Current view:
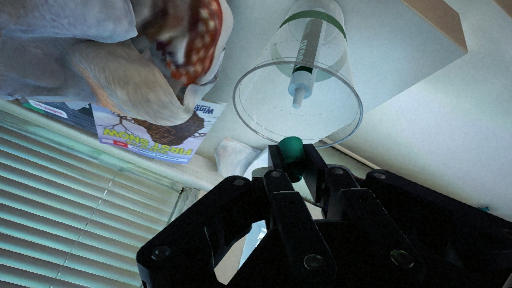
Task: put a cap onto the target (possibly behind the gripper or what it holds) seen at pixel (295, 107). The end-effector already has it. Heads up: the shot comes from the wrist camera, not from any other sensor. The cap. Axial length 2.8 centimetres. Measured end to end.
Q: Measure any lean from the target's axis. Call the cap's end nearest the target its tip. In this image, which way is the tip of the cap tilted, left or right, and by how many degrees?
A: Left, 15.1 degrees
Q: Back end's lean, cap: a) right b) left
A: a
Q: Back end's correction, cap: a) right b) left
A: b
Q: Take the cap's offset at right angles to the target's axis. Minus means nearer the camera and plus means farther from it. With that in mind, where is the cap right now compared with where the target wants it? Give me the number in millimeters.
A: +8.7 mm
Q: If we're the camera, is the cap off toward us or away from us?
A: away from us
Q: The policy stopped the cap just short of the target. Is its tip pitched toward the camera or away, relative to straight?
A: Its tip is pitched away from the camera.
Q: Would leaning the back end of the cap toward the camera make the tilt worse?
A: Yes
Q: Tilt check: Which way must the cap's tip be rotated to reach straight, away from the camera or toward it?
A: The tip must be rotated 7.9° toward the camera.
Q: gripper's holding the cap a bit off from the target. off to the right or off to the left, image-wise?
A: to the right
